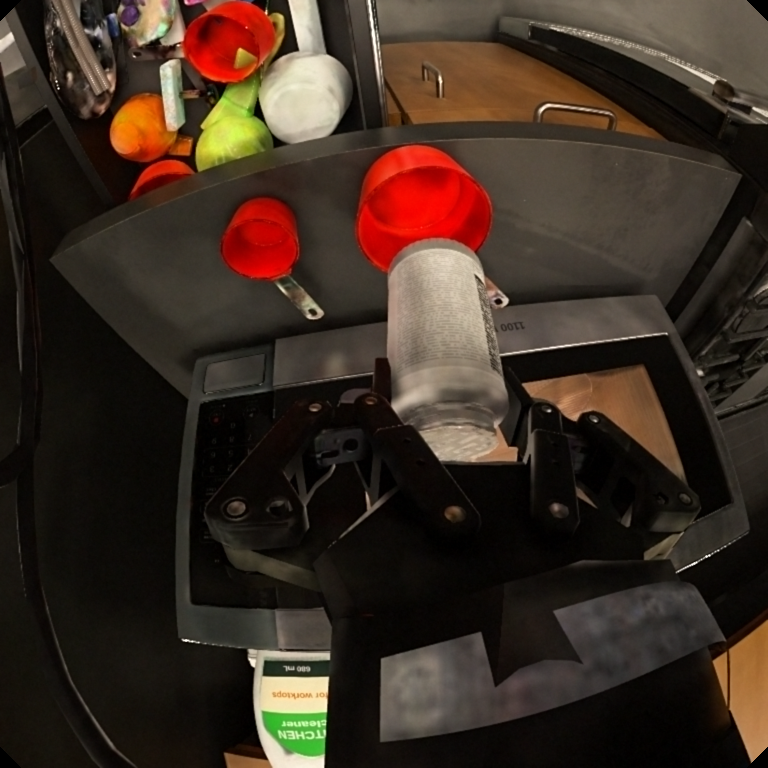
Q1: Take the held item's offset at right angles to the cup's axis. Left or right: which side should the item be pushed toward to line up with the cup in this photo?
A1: right
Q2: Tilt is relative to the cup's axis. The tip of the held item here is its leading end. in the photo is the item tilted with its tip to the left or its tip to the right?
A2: right
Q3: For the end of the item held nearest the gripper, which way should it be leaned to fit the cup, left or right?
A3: right
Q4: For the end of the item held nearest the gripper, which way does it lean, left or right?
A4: left
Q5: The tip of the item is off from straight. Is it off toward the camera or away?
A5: away
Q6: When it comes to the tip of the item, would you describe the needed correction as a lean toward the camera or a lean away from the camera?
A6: Toward
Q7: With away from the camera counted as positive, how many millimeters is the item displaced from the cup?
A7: -5.6 mm
